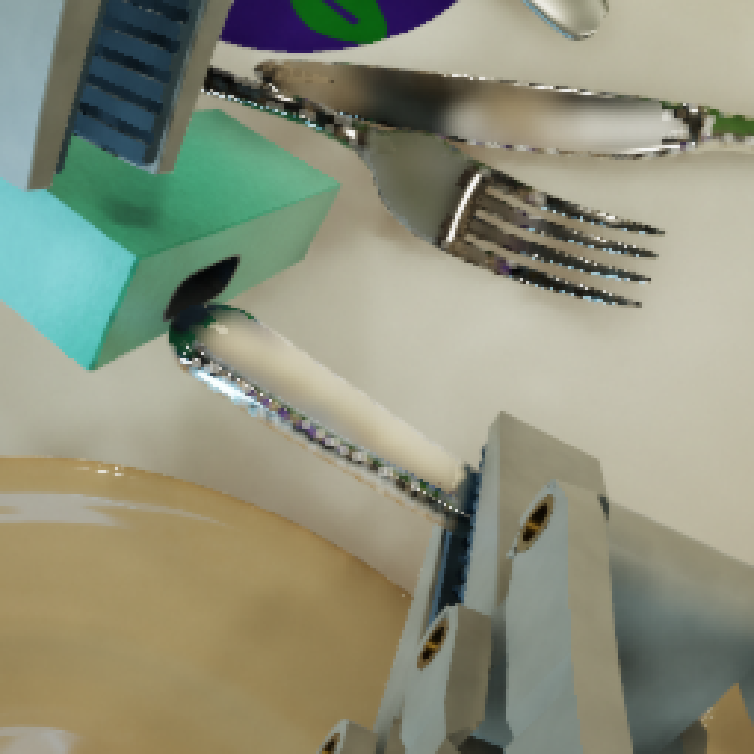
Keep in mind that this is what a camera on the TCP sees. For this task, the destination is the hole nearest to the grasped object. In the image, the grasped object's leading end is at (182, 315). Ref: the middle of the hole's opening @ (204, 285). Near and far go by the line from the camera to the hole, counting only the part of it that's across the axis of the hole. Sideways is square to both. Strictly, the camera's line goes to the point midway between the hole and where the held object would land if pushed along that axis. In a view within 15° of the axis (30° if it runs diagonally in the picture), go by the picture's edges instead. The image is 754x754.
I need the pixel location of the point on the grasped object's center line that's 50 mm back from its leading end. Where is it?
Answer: (433, 482)

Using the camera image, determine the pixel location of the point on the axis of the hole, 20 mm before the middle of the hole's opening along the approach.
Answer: (298, 349)

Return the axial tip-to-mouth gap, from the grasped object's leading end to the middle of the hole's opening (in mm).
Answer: 0.9 mm

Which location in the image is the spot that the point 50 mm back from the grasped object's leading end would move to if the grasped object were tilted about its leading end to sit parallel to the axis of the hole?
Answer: (433, 482)

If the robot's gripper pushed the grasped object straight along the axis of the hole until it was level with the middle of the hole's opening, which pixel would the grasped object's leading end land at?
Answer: (178, 312)

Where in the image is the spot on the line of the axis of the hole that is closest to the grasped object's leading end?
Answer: (208, 288)

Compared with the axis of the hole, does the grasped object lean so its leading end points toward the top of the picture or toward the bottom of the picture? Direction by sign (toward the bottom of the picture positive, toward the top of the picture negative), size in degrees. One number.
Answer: 0.0

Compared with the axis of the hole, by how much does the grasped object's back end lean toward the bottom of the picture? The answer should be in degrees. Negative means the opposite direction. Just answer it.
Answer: 0.0

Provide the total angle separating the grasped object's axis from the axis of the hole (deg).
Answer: 0.5°
